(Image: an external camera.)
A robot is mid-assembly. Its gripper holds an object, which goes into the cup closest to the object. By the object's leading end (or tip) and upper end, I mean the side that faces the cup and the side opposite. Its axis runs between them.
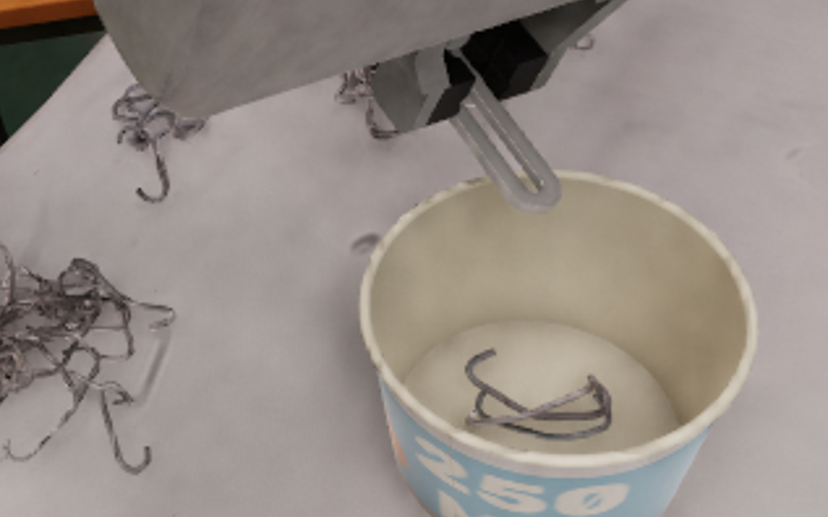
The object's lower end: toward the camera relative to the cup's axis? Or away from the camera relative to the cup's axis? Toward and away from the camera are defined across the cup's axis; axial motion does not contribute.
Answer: Away
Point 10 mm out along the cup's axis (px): [551, 277]
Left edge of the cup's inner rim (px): [370, 286]
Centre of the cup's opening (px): [548, 301]
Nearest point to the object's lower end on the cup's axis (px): [562, 193]
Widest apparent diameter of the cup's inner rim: 377 px
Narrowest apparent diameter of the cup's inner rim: 276 px

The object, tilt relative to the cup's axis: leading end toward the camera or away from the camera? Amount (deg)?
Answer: Away, 5°

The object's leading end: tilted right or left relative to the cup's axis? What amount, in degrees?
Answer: Left, 19°

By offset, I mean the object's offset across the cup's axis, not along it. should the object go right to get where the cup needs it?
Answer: yes

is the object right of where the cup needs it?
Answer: no
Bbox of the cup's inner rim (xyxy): [370, 175, 747, 452]
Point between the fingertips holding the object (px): [451, 96]
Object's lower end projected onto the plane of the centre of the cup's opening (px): [471, 228]
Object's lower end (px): [475, 121]
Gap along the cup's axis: 41.8 mm
